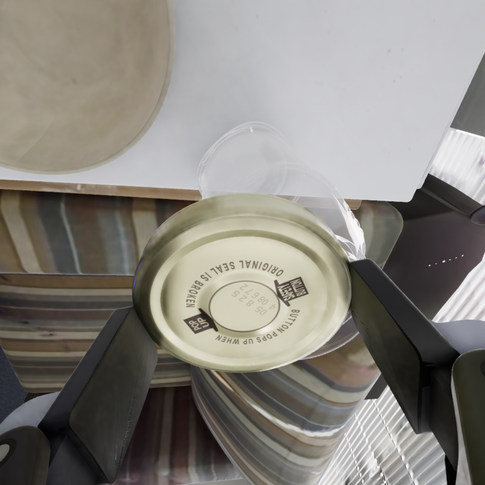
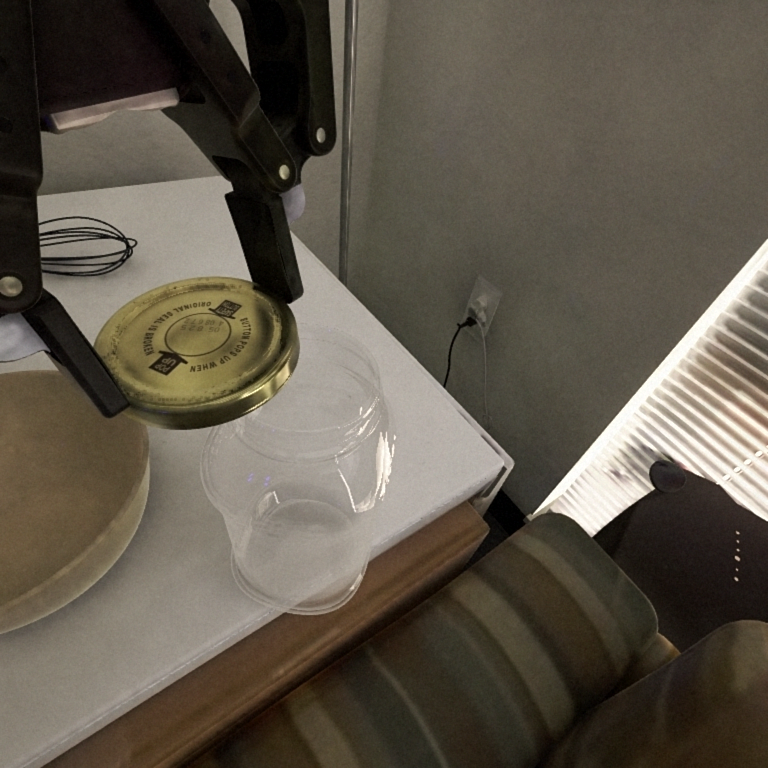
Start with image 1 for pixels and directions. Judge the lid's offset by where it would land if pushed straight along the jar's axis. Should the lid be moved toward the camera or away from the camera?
away from the camera

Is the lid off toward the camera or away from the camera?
toward the camera

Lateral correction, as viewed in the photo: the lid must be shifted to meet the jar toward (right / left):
Right

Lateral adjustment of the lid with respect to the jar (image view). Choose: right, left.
Right

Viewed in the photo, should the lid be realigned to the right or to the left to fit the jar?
Right

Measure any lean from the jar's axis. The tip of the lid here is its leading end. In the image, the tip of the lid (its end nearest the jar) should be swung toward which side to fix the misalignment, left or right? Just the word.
left

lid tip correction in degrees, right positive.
-5

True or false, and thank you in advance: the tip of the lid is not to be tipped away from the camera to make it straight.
True

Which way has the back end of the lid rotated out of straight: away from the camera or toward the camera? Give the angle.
Toward the camera, 2°
